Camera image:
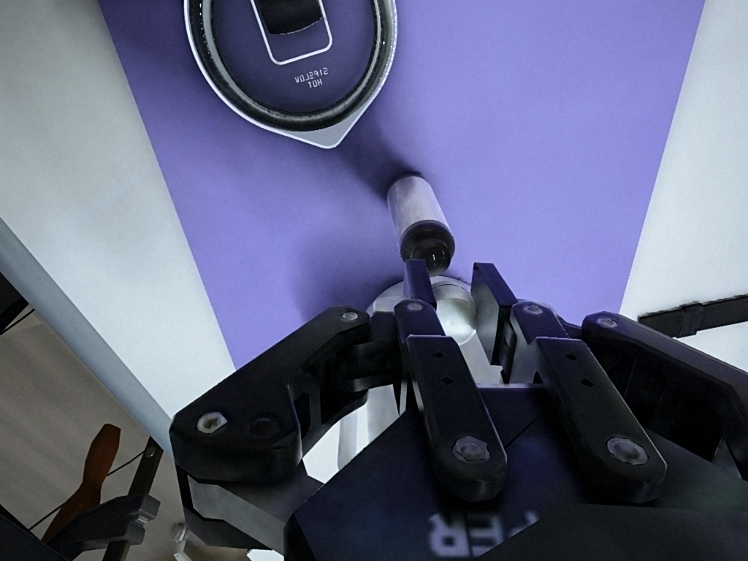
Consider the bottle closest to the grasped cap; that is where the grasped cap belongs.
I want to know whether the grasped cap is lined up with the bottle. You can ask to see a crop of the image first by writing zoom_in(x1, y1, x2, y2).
zoom_in(360, 200, 520, 360)
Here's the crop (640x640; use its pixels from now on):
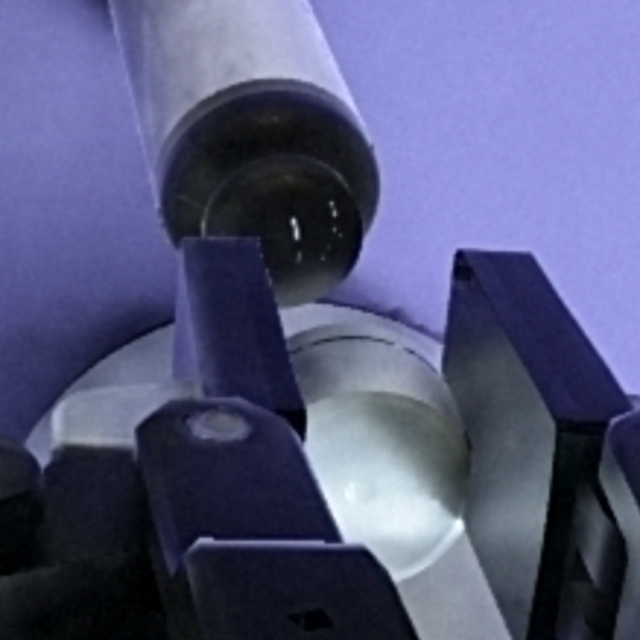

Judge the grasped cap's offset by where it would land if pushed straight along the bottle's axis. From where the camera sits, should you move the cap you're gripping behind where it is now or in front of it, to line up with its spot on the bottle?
In front

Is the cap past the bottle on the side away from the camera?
Yes

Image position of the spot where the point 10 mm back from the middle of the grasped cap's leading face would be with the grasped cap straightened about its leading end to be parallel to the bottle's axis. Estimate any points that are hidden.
(361, 488)

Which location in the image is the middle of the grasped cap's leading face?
(339, 422)

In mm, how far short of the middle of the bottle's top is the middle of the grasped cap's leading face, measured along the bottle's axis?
20 mm

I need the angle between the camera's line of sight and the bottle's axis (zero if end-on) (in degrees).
34°

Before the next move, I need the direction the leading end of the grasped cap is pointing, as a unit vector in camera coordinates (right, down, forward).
[-0.01, -0.43, 0.90]

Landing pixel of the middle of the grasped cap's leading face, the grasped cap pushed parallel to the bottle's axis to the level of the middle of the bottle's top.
(300, 304)

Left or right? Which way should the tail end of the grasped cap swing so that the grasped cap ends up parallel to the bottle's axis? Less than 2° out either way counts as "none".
none

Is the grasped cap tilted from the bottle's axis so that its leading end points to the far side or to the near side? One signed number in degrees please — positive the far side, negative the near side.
10

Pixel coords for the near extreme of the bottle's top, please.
(265, 181)

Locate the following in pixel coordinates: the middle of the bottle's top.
(286, 244)

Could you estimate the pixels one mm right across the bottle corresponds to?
9.8
